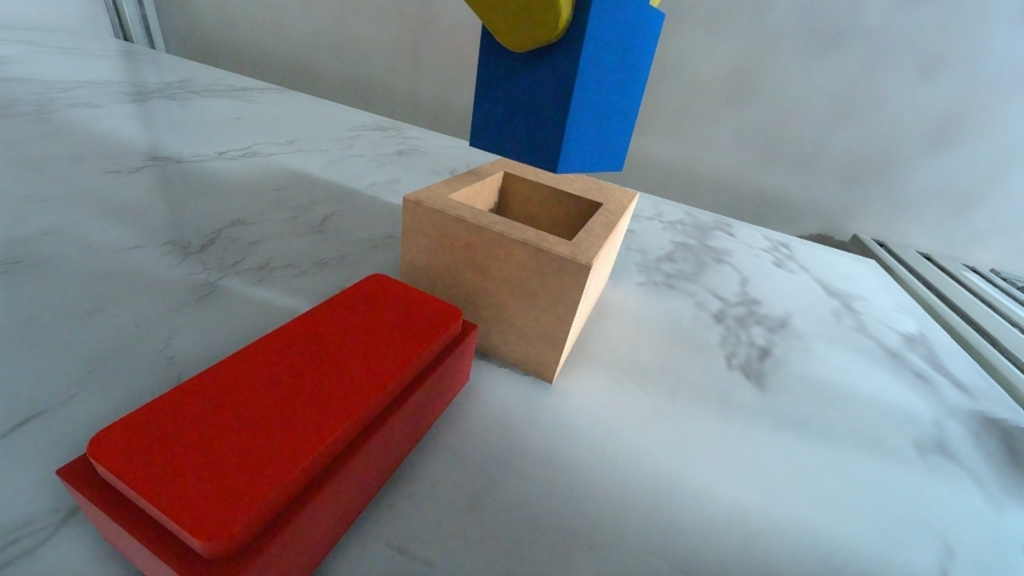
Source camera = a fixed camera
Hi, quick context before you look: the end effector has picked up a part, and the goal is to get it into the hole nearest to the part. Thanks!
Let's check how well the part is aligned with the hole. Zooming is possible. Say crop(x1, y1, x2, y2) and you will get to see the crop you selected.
crop(400, 0, 730, 330)
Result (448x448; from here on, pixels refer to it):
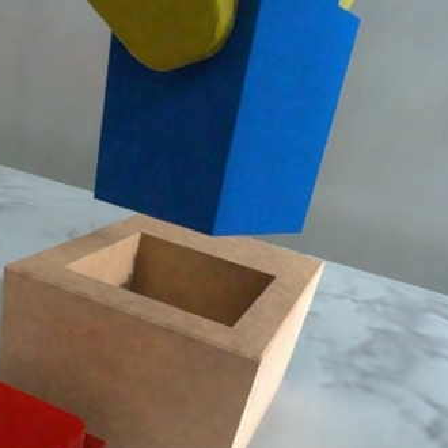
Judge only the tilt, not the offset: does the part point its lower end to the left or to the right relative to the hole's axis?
right
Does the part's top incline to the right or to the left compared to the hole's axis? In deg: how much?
left, 2°
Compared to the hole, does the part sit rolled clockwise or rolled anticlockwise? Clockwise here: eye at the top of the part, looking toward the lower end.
clockwise
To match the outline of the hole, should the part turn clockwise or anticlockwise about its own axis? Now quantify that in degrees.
anticlockwise, 20°
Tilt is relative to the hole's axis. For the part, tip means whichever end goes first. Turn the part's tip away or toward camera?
away
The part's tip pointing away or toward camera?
toward
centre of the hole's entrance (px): (178, 272)
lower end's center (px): (199, 216)
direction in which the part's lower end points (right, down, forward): [-0.16, 0.88, 0.44]
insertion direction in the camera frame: [-0.18, 0.83, 0.53]
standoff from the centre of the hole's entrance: 12.5 mm
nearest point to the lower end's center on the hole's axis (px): (191, 214)
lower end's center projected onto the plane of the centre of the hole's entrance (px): (186, 272)
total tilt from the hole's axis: 6°
